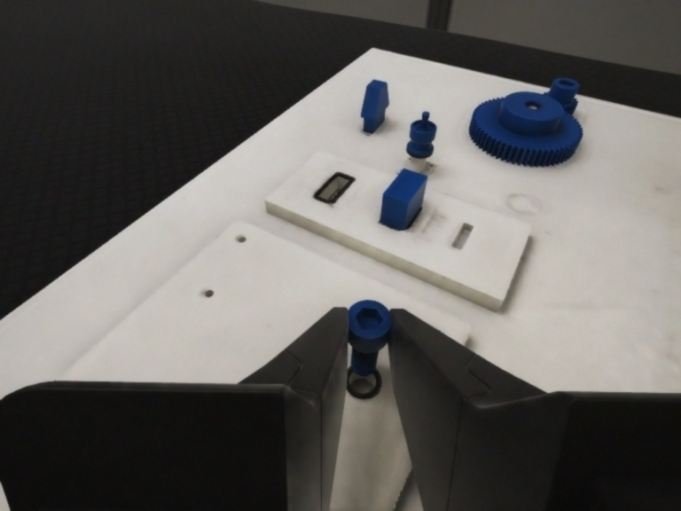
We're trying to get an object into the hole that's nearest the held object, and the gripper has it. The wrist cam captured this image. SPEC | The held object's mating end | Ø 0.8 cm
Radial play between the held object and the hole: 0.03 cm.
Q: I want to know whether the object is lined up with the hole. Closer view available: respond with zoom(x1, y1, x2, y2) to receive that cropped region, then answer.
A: zoom(310, 300, 410, 400)
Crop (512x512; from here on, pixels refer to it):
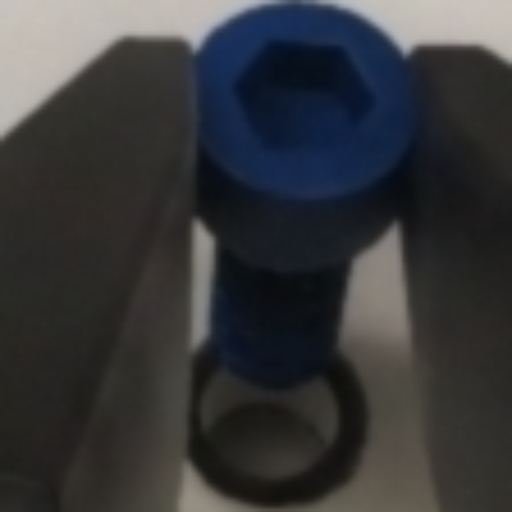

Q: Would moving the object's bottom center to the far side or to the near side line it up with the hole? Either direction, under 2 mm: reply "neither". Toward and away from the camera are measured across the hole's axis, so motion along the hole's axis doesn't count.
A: near side

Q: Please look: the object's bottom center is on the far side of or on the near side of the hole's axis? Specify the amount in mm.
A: 3 mm to the far side

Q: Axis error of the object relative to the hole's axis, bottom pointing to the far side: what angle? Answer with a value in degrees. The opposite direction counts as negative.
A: -0.2
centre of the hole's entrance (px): (269, 411)
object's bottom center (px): (273, 333)
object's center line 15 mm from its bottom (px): (287, 215)
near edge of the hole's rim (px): (262, 478)
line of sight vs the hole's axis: 23.9°
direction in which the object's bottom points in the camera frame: [-0.01, 0.66, 0.75]
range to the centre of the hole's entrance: 13.4 cm
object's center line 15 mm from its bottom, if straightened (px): (284, 215)
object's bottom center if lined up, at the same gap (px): (272, 380)
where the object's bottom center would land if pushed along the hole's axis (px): (270, 365)
